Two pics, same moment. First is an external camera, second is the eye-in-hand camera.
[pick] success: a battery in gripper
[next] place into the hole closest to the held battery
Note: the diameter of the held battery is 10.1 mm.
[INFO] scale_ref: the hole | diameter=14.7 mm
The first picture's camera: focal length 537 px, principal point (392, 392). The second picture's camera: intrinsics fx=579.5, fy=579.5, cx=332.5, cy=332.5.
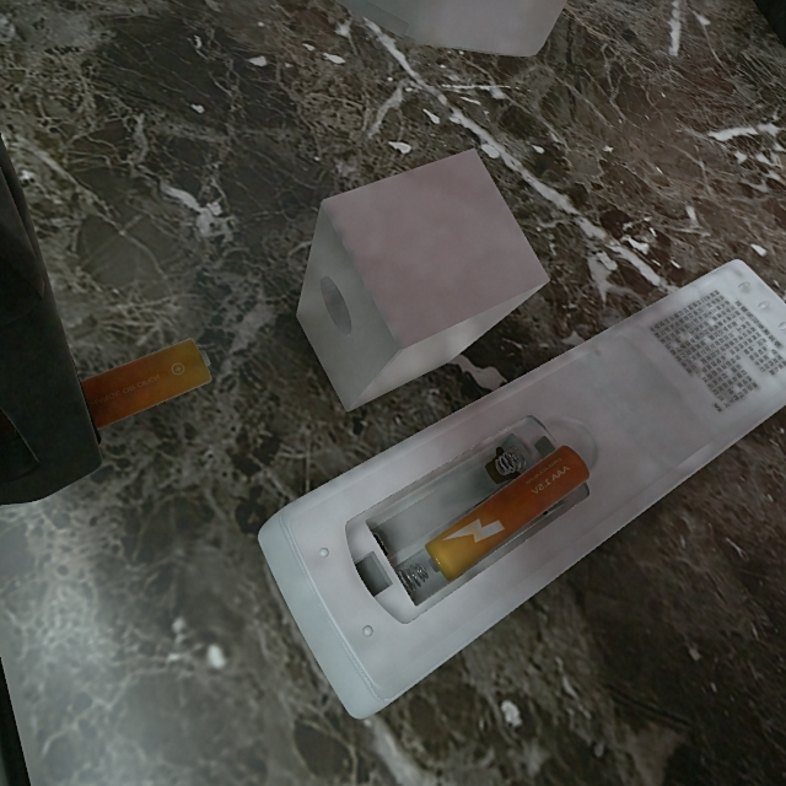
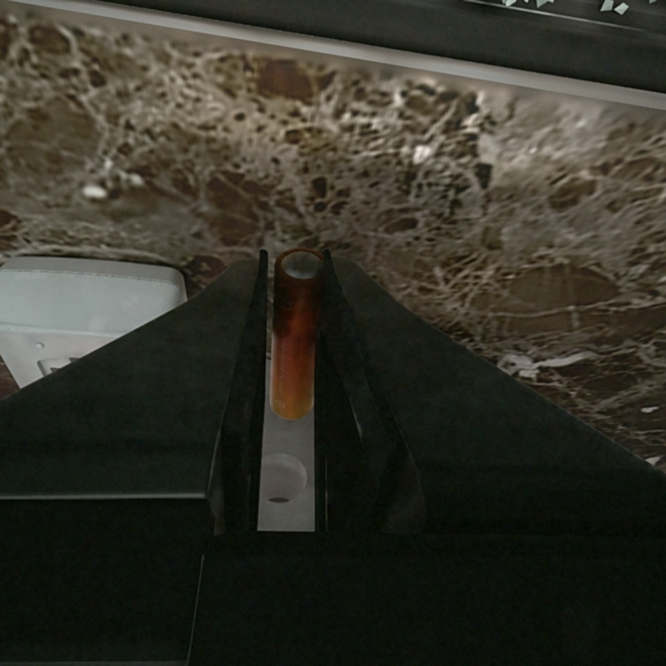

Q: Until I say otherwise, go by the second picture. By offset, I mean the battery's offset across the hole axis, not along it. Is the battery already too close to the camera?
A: No
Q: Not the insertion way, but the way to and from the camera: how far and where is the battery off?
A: 2.3 mm too far from the camera
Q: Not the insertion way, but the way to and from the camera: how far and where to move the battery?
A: 2.3 mm closer to the camera
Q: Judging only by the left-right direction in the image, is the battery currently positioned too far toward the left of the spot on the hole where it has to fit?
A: No
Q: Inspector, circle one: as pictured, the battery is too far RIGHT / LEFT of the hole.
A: Right
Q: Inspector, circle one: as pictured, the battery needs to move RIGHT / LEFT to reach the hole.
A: Left
